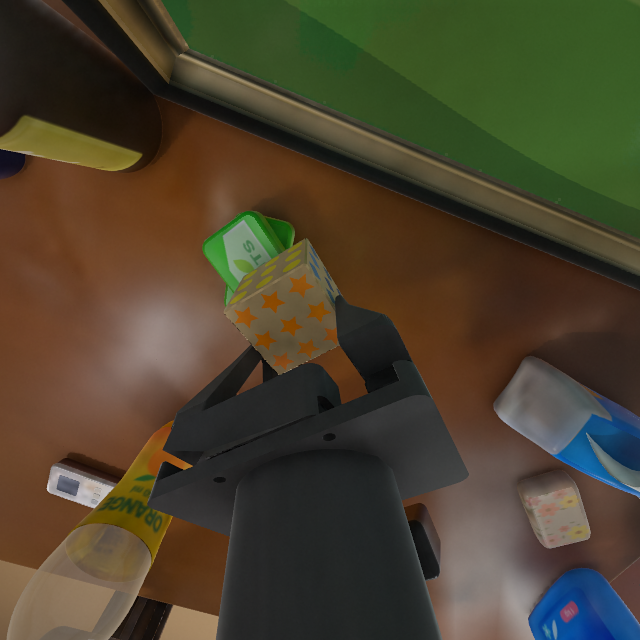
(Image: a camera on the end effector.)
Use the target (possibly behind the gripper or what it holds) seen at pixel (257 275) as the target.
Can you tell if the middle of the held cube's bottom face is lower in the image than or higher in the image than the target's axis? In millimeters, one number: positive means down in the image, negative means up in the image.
7.3
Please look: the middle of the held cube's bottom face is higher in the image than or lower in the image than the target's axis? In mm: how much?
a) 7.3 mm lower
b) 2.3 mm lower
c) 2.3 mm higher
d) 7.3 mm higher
a
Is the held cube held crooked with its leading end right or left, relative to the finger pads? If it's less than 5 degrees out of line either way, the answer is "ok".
ok
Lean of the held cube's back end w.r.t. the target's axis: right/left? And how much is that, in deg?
4 degrees right
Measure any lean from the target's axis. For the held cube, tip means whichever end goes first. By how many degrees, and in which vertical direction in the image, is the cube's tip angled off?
9° up
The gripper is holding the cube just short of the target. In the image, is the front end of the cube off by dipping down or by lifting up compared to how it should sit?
up
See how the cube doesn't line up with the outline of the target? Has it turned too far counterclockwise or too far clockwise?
clockwise
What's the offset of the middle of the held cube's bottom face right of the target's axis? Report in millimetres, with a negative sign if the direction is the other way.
30.5
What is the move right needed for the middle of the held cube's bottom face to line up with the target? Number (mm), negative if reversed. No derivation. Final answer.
-30.5
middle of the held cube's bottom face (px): (295, 288)
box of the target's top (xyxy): [197, 206, 313, 333]
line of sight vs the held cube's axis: 24 degrees
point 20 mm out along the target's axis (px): (249, 280)
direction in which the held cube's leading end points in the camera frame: [-0.03, -0.50, 0.87]
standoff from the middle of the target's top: 10.9 mm
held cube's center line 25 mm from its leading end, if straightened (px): (290, 297)
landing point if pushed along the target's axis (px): (296, 284)
